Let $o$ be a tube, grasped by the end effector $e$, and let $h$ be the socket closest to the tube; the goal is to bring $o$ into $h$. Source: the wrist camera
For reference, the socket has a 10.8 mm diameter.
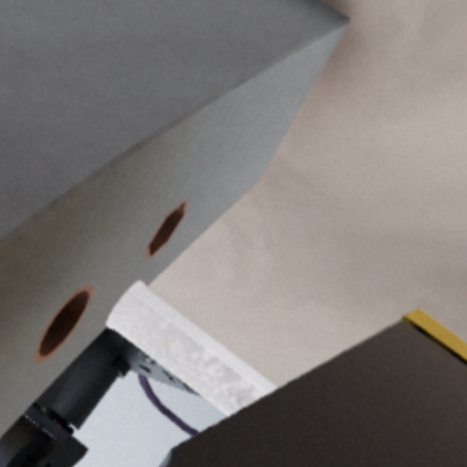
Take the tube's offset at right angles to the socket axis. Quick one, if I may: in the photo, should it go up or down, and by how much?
Down, 6.8 mm
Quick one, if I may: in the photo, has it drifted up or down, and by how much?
Up, 6.8 mm
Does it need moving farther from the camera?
Yes.
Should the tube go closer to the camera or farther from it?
Farther
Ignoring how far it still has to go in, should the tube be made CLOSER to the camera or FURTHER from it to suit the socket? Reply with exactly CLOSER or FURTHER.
FURTHER
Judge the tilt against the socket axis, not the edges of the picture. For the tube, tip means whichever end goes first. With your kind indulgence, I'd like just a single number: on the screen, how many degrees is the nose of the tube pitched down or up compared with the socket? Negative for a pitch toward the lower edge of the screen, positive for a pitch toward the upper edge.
+2°
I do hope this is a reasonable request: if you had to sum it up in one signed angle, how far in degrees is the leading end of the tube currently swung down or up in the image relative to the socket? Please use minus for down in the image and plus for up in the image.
+2°
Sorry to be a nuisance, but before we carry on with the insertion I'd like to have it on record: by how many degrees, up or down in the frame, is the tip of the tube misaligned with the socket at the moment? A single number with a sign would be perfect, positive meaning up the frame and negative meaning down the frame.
+2°
